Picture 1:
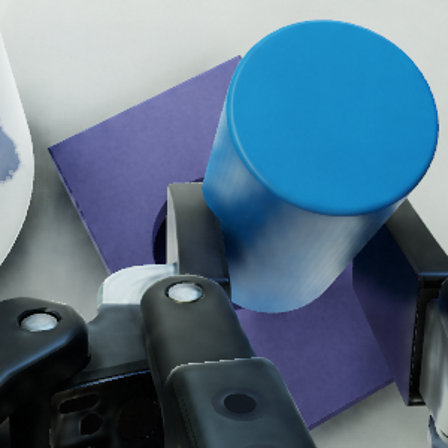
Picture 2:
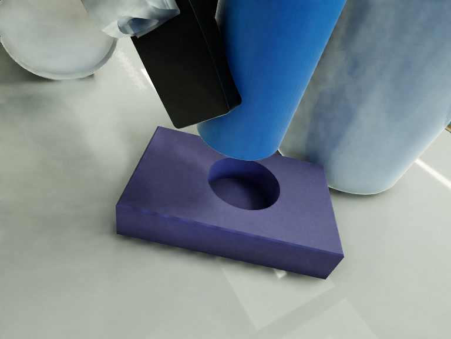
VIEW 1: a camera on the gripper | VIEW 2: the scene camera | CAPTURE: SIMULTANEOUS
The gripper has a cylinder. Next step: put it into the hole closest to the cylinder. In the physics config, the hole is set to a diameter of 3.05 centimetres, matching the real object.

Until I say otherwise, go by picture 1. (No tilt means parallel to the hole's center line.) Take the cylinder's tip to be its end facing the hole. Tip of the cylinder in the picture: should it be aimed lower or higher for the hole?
higher

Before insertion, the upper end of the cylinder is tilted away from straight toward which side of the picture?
Right

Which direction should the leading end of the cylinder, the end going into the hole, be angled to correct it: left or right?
right

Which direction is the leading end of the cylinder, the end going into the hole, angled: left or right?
left

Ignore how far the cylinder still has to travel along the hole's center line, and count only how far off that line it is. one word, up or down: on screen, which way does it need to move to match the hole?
up

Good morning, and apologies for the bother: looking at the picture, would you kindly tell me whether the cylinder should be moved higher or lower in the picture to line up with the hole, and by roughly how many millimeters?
Higher, by 5 mm

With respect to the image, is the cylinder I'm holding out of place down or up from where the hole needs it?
down

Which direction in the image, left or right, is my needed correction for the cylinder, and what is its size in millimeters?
Left, 8 mm

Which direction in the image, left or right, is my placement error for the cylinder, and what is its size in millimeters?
Right, 8 mm

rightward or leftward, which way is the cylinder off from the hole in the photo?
rightward
